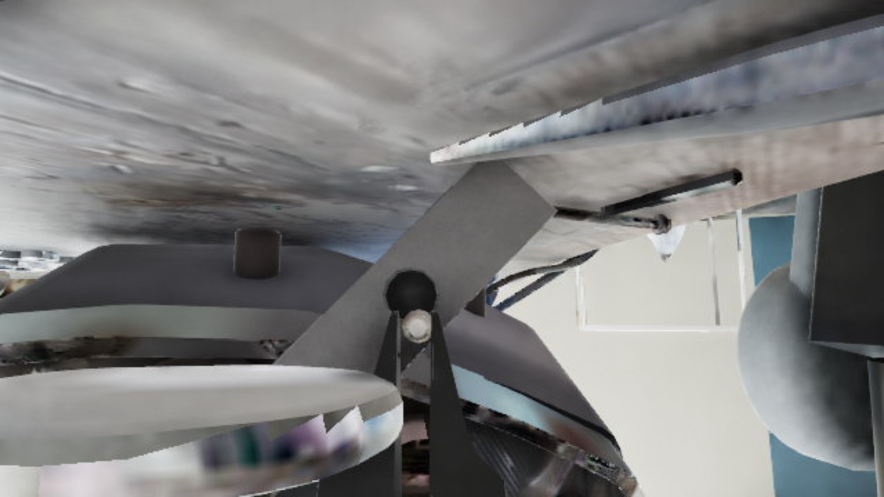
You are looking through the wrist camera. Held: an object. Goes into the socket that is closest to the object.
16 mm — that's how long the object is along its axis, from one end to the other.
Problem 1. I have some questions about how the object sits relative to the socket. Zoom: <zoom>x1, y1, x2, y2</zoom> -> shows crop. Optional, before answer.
<zoom>290, 200, 520, 430</zoom>
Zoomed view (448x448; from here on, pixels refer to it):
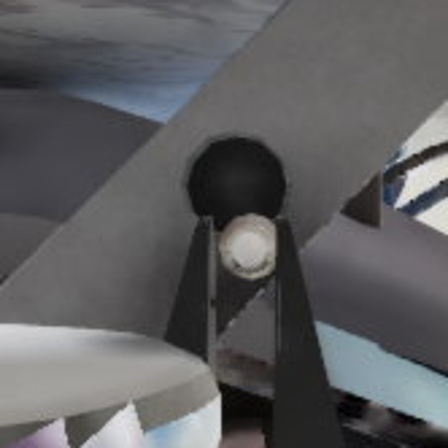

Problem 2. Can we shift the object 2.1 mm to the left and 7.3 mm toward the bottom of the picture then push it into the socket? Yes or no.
No. That move goes the wrong way. Move the object 2.1 mm to the left and 7.3 mm toward the top of the picture. Then push it straight in.
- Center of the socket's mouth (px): (234, 184)
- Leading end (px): (251, 245)
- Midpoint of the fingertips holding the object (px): (250, 207)
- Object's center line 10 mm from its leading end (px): (250, 248)
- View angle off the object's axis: 2 degrees
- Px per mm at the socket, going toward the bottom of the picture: 8.3
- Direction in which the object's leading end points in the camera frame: [-0.03, 0.13, 0.99]
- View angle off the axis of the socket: 3 degrees

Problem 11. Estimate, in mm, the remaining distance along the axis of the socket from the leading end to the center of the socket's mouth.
Hard to tell when looking along the axis: about 0 to 10 mm. A look from the side would settle it.
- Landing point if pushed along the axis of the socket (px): (252, 245)
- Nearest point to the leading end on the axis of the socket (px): (234, 183)
